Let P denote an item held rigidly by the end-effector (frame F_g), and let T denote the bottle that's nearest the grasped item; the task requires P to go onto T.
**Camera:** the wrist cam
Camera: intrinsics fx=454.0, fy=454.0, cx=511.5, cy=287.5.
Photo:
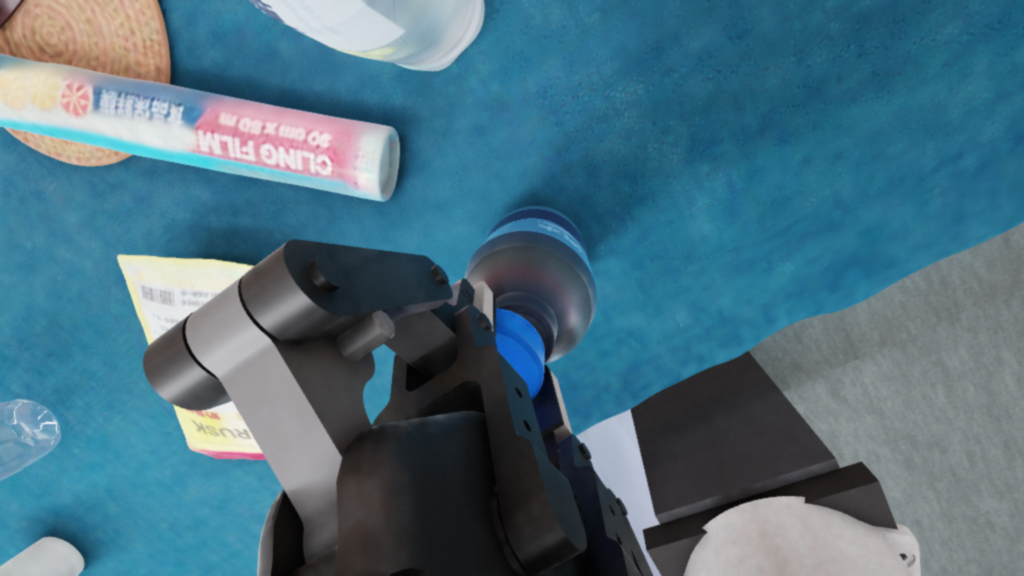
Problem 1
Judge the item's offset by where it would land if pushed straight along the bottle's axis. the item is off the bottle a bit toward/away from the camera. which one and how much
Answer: away, 3.0 mm
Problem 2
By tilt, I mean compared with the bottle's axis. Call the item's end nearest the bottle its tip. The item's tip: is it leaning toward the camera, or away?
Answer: toward
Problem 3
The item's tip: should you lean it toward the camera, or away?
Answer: away
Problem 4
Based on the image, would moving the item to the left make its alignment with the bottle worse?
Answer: Yes
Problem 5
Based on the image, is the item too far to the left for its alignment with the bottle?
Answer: Yes
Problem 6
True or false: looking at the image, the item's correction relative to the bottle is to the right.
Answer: True
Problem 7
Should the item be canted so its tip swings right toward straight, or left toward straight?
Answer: Right
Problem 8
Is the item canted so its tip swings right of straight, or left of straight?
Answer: Left
